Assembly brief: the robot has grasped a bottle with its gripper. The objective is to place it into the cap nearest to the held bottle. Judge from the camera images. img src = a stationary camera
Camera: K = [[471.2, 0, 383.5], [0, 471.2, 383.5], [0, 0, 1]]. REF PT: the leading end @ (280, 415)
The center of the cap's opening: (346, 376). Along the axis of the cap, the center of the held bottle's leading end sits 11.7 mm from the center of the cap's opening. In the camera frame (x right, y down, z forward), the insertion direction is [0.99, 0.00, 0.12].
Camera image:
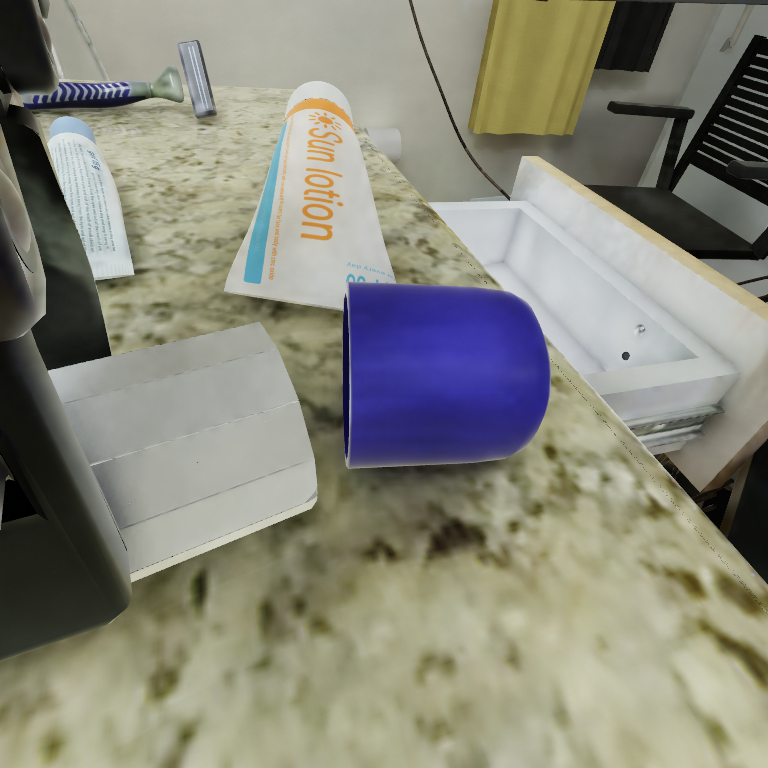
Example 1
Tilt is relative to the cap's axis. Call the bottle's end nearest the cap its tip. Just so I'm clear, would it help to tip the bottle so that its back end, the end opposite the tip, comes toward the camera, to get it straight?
No
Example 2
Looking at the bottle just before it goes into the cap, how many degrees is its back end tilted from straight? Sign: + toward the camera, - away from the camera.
+17°
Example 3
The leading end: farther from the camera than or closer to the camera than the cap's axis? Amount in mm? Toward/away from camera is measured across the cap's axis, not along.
Unclear from this view: probably between 30.0 mm closer and 14.0 mm closer. A closer look or another angle would help.
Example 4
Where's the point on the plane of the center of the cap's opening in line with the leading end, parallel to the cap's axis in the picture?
(350, 414)
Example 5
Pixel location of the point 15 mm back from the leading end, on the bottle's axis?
(188, 444)
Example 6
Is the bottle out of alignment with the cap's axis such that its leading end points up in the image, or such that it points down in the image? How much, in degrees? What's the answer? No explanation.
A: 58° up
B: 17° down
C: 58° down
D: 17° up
D
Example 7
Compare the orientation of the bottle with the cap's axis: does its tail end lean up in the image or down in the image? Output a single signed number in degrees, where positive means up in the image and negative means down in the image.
-17
